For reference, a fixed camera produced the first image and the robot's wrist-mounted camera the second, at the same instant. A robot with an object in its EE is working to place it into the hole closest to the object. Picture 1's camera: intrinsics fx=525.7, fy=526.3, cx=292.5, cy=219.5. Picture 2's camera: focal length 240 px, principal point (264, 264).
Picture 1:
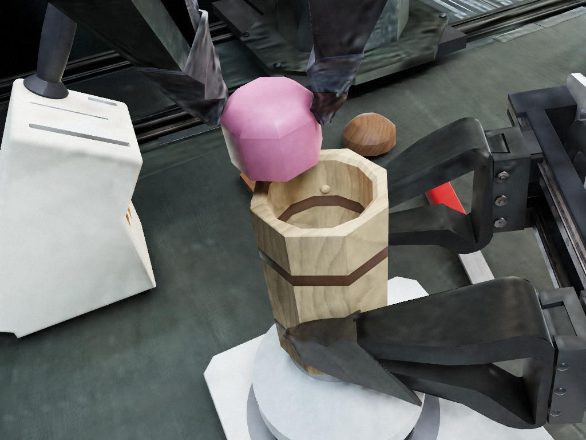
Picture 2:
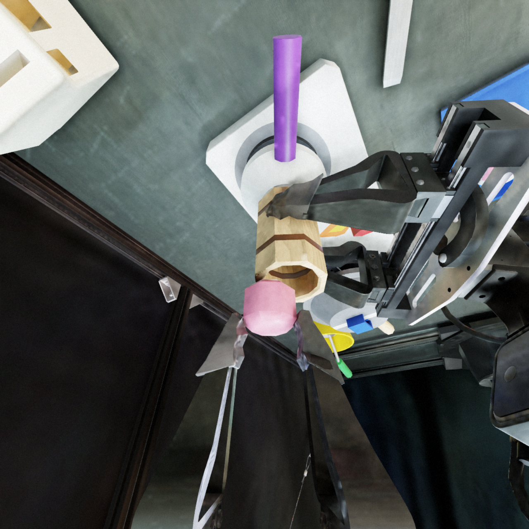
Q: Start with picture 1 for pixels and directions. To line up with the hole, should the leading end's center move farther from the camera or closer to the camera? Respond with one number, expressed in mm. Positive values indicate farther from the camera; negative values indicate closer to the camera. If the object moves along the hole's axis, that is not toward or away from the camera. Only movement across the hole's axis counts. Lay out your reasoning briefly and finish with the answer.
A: Picture 1: leading end at (279, 161), hole at (318, 189)
Picture 2: leading end at (269, 287), hole at (290, 284)
Let g be the gap along the axis, d the offset away from picture 1's camera, and s the offset to the right in picture 1
s ≈ -11.2 mm
In picture 1 it looks 10.0 mm out along the axis: 0.78 g + 0.63 d + 0.03 s = 10.0
In picture 2 it looks 0.7 mm out along the axis: 0.81 g - 0.59 d - 0.06 s = 0.7
Solving: g = 6.3 mm, d = 8.6 mm
=> -8.6

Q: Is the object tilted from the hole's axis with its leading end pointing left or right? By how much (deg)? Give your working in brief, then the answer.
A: Leading end at (279, 161)
20 mm back along its center line: (268, 109)
If it were straight, that would be at (270, 105)
The difference has a component of 2.1 px left
At about 3.45 px/mm, that's 2.1 / 3.45 = 0.6 mm
Its back end leans asin(0.6 / 20) = 2° that way, so its leading end points right
=> 2° right

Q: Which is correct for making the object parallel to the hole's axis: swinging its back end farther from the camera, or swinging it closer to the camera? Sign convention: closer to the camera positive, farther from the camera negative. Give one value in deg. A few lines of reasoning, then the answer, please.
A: Leading end at (279, 161)
20 mm back along its center line: (268, 109)
If it were straight, that would be at (270, 105)
The difference has a component of 3.4 px closer to the camera
At about 1.75 px/mm, that's 3.4 / 1.75 = 1.9 mm
Its back end leans asin(1.9 / 20) = 5° that way, so its leading end points farther from the camera
=> -5

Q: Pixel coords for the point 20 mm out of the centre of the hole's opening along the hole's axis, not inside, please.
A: (313, 135)

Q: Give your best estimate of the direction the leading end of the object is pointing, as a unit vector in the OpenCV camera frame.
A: [0.13, 0.66, 0.74]

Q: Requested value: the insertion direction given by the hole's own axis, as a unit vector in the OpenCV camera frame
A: [0.11, 0.74, 0.67]

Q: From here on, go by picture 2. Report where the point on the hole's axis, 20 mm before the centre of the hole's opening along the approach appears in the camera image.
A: (292, 314)

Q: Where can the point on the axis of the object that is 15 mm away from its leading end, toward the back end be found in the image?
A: (269, 311)

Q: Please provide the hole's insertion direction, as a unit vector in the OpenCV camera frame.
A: [0.01, -0.75, 0.66]

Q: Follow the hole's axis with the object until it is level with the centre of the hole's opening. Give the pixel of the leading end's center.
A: (269, 278)

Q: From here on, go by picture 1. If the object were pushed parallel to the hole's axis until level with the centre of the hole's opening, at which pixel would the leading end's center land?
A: (281, 177)

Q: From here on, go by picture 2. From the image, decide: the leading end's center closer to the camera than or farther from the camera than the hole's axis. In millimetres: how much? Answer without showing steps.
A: 6.9 mm closer
